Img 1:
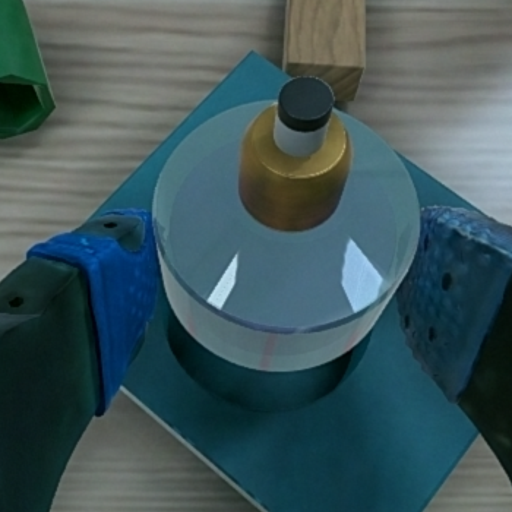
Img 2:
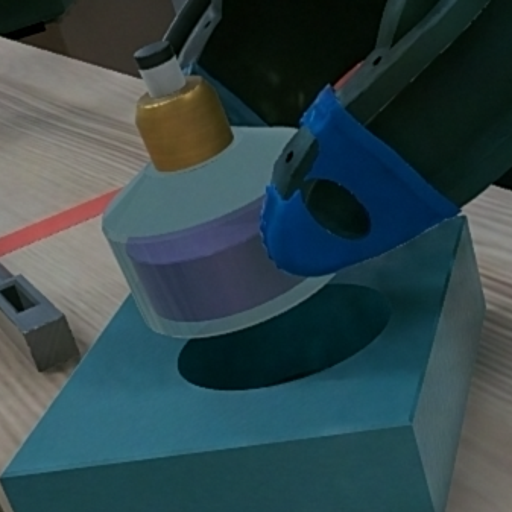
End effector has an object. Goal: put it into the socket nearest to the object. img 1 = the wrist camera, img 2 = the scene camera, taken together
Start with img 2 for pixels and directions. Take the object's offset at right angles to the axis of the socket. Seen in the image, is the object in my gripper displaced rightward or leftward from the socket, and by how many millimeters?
Leftward, 4 mm

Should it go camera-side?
No.

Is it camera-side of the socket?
Yes.

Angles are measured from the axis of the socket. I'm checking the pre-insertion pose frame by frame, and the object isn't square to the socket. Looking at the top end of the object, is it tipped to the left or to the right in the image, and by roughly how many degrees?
To the left, about 5°

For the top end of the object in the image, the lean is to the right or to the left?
left

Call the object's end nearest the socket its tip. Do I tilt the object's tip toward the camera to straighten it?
Yes.

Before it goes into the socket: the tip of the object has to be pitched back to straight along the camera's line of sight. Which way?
Toward the lens
